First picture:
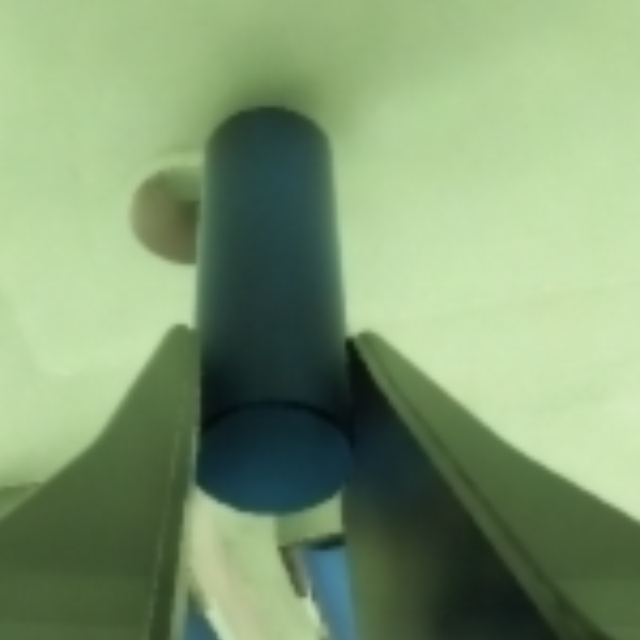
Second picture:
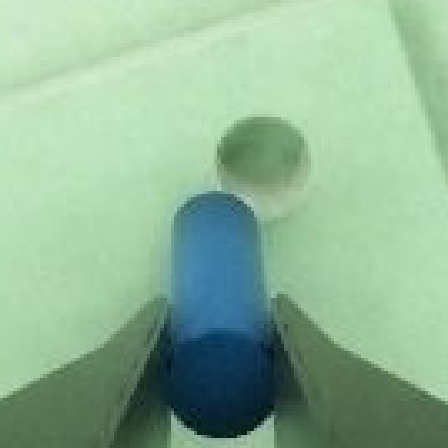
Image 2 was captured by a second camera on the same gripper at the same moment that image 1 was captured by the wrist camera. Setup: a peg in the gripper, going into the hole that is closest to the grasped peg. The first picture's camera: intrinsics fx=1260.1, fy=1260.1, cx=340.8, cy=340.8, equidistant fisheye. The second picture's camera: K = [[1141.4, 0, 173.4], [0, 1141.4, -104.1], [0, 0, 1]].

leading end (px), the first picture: [268, 159]
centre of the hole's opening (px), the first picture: [193, 217]
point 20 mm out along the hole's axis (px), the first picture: [187, 324]
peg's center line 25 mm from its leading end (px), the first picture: [269, 290]
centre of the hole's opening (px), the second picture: [263, 162]
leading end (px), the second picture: [215, 233]
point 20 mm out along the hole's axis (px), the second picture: [269, 199]
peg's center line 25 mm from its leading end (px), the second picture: [218, 299]
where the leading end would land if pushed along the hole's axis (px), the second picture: [215, 228]
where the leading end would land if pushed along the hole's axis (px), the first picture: [268, 146]
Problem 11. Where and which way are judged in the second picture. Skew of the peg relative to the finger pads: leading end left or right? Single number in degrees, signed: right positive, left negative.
-1.3
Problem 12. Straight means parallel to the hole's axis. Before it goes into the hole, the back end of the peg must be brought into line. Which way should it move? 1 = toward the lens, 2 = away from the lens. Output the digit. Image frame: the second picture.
1
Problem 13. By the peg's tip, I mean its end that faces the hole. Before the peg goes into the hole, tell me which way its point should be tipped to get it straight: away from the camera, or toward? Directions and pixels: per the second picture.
Away
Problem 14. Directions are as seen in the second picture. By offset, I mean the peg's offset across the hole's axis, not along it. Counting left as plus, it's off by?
10 mm
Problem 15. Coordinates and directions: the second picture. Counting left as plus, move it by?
-10 mm
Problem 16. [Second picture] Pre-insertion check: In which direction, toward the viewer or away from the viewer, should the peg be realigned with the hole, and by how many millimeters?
Toward the viewer, 11 mm
